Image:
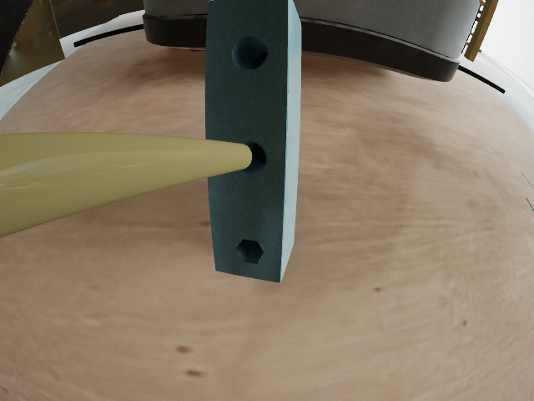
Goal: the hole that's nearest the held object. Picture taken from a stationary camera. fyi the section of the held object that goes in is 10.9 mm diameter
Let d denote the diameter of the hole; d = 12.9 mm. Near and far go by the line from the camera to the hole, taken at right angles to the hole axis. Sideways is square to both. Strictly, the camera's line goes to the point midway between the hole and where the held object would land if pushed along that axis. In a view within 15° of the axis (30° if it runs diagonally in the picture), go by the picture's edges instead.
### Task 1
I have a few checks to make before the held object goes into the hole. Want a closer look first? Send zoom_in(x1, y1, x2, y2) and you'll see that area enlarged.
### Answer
zoom_in(150, 90, 300, 240)
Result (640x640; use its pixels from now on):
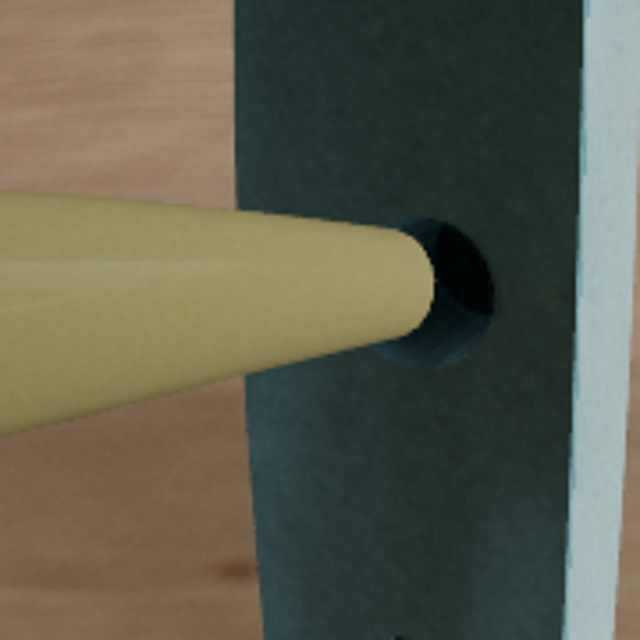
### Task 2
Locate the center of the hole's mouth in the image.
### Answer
(418, 294)
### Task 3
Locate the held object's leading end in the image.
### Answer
(386, 284)
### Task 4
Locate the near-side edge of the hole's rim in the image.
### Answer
(486, 262)
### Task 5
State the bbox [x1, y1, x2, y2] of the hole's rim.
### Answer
[347, 216, 493, 369]
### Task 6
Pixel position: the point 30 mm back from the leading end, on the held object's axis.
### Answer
(93, 303)
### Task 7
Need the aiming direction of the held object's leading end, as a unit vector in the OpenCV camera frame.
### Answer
[0.43, -0.18, 0.88]
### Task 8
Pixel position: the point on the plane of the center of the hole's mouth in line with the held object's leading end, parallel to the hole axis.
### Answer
(411, 272)
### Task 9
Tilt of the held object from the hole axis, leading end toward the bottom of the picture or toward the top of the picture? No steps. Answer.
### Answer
down
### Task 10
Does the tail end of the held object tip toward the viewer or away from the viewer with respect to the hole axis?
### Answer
away
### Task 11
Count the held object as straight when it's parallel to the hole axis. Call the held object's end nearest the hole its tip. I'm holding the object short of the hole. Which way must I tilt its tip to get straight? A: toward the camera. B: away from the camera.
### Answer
B
